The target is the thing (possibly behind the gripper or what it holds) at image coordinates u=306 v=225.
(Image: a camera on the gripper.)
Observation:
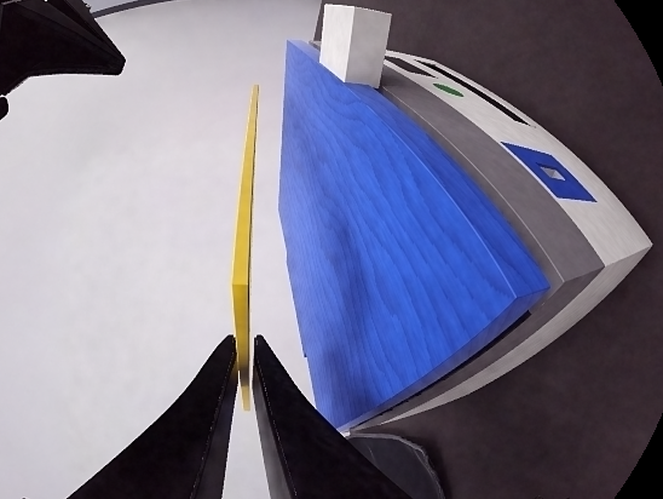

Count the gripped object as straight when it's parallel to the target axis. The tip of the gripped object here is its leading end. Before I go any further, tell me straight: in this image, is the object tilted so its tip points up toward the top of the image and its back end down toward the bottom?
No
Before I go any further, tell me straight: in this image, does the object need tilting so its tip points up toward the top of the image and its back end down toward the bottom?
Yes
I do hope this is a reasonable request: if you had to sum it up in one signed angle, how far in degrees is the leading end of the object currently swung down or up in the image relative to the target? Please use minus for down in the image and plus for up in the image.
-5°
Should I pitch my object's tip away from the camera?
Yes.
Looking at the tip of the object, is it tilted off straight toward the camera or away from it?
Toward
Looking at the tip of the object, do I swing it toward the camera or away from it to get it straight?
Away
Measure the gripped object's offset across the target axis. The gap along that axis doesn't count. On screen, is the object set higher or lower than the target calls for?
lower
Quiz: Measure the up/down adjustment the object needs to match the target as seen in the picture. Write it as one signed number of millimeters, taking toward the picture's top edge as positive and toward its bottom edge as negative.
+1.7 mm
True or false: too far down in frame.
True
